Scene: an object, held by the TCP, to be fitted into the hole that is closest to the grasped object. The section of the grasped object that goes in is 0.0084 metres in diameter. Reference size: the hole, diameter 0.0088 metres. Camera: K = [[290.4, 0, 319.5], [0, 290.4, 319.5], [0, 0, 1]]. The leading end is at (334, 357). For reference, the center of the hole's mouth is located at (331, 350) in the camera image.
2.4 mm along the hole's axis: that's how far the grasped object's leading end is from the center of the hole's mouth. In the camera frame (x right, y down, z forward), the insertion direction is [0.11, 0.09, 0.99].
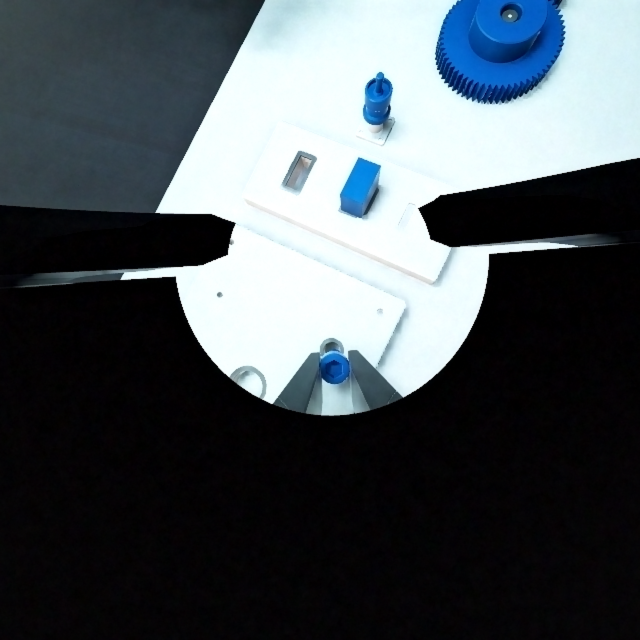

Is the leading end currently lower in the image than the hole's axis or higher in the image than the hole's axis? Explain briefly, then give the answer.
Leading end at (334, 357), hole at (331, 350)
Gap along the axis ≈ 2.4 mm
Pushed straight in, it lands at (334, 357)
Its miss has a component of 6.8 px toward the bottom of the picture
Scale that way ≈ 1.95 px/mm
Offset = 6.8 / 1.95 = 3.5 mm
Answer: lower
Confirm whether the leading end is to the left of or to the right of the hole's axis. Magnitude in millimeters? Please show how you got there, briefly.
Leading end at (334, 357), hole at (331, 350)
Gap along the axis ≈ 2.4 mm
Pushed straight in, it lands at (334, 357)
Its miss has a component of 3.0 px right
Scale that way ≈ 1.93 px/mm
Offset = 3.0 / 1.93 = 1.6 mm
Answer: 1.6 mm right
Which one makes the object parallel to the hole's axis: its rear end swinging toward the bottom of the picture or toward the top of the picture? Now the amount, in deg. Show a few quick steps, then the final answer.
Leading end at (334, 357)
20 mm back along its center line: (334, 364)
If it were straight, that would be at (331, 359)
The difference has a component of 5.2 px toward the bottom of the picture
At about 2.3 px/mm, that's 5.2 / 2.3 = 2.3 mm
Its rear end leans asin(2.3 / 20) = 7° that way, so its leading end points toward the top of the picture
Answer: 7° up
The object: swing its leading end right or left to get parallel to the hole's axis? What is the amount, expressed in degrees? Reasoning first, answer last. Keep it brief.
Leading end at (334, 357)
20 mm back along its center line: (334, 364)
If it were straight, that would be at (331, 359)
The difference has a component of 2.8 px right
At about 2.28 px/mm, that's 2.8 / 2.28 = 1.2 mm
Its rear end leans asin(1.2 / 20) = 3° that way, so its leading end points left
Answer: 3° right
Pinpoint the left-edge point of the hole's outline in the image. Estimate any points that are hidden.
(323, 350)
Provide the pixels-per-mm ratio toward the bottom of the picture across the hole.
1.9
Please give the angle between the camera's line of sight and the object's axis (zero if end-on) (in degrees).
9
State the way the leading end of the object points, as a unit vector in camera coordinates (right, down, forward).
[0.05, -0.02, 1.00]
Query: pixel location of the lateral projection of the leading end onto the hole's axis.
(331, 350)
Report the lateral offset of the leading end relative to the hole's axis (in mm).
3.8
